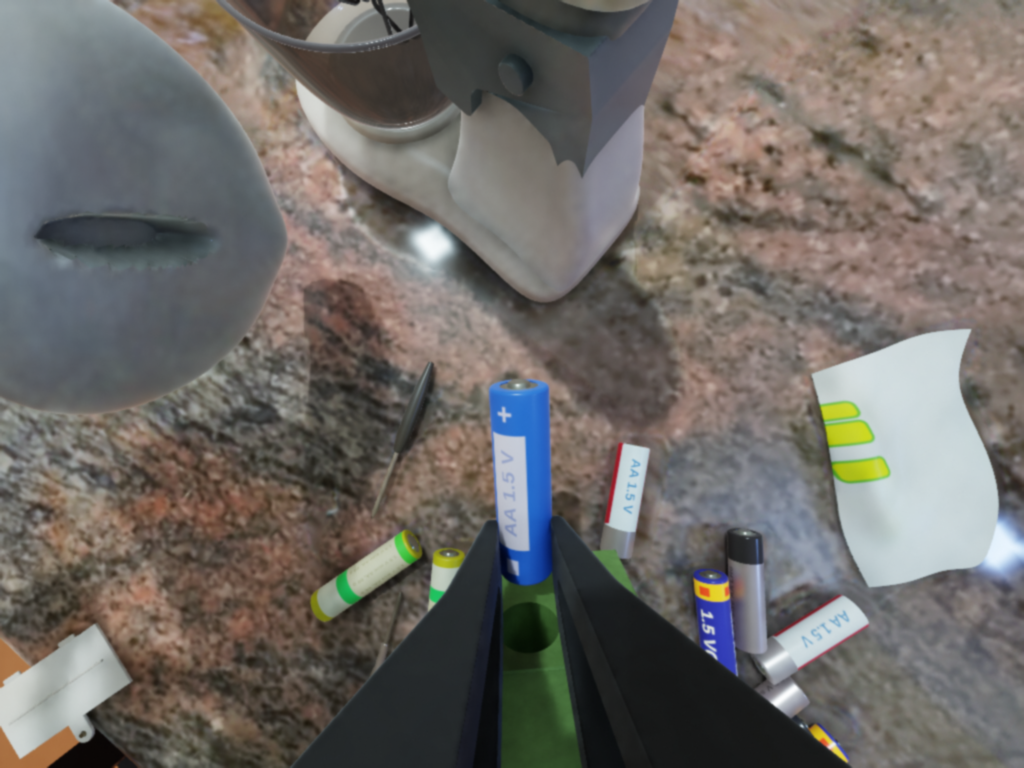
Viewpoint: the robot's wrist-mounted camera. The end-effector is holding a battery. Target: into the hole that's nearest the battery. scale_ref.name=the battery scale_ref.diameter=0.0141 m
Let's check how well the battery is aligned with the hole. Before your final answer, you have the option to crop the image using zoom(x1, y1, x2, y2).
zoom(380, 310, 780, 710)
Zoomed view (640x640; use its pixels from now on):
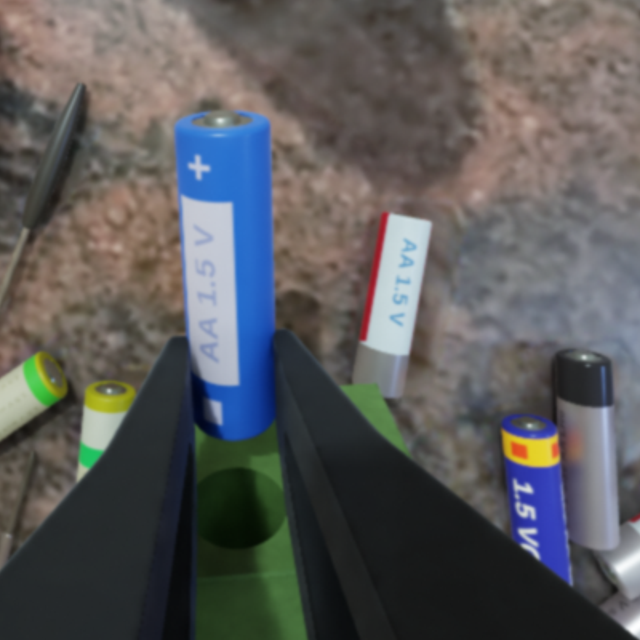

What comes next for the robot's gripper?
It's lined up and straight, so guide it straight in.

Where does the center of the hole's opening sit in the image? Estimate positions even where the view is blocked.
(236, 505)

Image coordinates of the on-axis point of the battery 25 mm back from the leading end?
(228, 273)

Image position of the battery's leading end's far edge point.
(232, 386)

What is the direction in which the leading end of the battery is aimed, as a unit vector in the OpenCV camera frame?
[0.04, 0.97, 0.23]

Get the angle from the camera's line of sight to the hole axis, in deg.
45

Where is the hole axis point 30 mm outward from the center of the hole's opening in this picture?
(228, 349)

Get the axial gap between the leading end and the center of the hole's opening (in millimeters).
18.5

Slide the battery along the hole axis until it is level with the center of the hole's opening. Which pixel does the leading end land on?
(238, 507)
